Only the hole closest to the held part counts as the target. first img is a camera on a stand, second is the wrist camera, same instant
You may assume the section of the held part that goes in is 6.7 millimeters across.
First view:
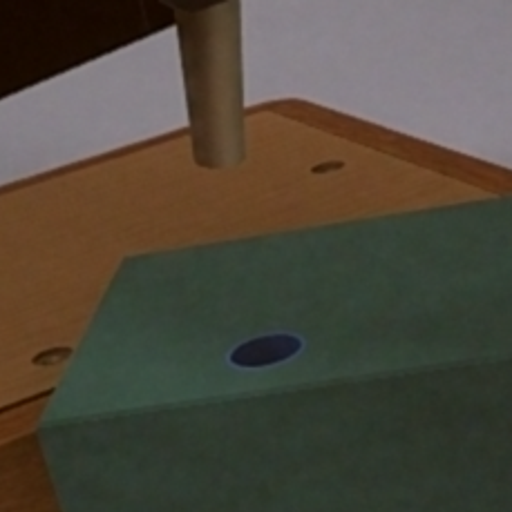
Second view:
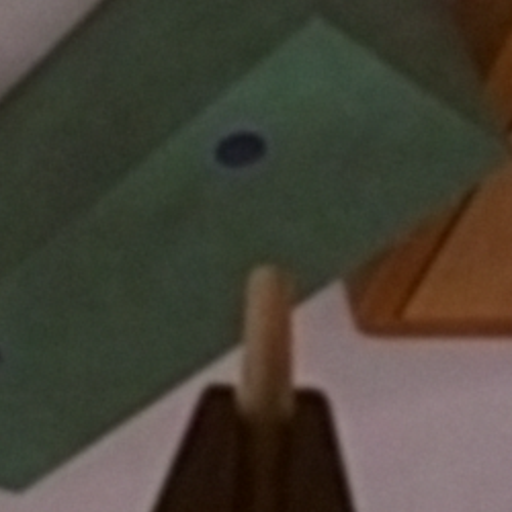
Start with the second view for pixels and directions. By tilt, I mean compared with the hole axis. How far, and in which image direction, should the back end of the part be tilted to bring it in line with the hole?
12° to the right
